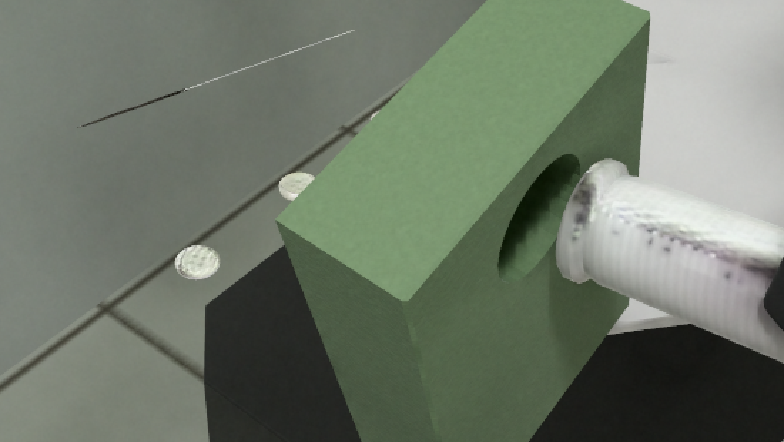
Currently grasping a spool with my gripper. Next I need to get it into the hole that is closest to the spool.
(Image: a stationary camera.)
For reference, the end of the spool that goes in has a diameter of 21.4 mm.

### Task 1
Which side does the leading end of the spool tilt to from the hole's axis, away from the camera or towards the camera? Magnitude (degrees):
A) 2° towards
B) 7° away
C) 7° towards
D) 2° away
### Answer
D
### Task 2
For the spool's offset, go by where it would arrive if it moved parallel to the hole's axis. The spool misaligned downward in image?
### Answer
No
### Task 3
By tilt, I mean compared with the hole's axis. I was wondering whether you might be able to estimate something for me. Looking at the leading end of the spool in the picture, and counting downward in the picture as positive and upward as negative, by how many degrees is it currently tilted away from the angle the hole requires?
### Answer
+7°
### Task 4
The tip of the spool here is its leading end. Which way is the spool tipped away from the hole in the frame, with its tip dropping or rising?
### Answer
dropping
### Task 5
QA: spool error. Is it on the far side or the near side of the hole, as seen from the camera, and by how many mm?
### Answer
Far side, 11.6 mm
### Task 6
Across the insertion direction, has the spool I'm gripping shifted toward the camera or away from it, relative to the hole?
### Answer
It has shifted away from the camera.
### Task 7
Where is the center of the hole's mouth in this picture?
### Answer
(540, 219)
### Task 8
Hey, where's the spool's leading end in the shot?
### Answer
(584, 217)
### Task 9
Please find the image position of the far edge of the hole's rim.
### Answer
(561, 229)
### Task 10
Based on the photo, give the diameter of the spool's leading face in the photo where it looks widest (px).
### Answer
127
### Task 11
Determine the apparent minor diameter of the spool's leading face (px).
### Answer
43
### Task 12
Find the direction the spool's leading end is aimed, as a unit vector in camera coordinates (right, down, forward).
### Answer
[-0.80, -0.30, 0.52]
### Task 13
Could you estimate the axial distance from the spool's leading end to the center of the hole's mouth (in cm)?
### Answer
0.25
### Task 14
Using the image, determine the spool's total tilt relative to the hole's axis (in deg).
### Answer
7
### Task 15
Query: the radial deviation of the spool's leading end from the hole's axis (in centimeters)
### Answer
1.22
